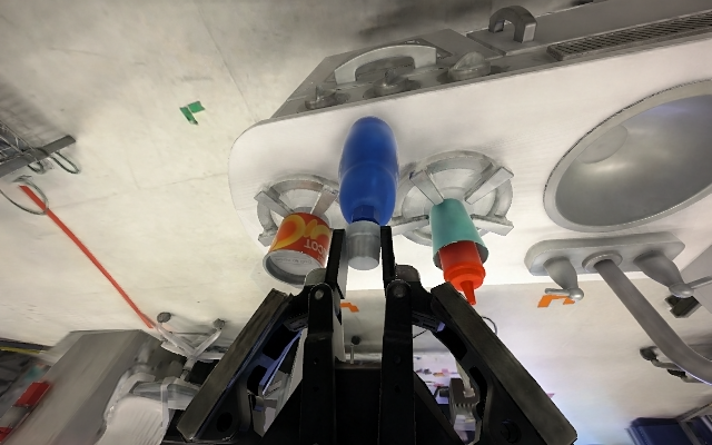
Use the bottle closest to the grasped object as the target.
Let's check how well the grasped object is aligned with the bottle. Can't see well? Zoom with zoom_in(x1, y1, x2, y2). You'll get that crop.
zoom_in(310, 150, 430, 270)
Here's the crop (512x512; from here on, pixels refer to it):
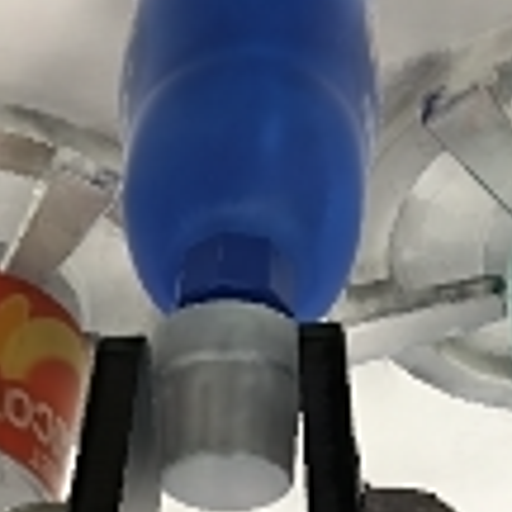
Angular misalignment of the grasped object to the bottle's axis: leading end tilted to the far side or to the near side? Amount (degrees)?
10.3° to the near side
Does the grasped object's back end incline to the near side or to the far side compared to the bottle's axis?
Far side
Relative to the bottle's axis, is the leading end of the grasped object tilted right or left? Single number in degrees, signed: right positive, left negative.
-2.9
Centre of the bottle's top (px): (231, 324)
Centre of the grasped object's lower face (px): (228, 346)
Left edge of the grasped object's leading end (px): (147, 343)
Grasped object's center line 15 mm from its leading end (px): (226, 432)
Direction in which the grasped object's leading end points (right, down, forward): [0.04, -0.80, 0.59]
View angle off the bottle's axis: 44.0°
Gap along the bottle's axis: 5 mm
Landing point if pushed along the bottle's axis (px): (230, 324)
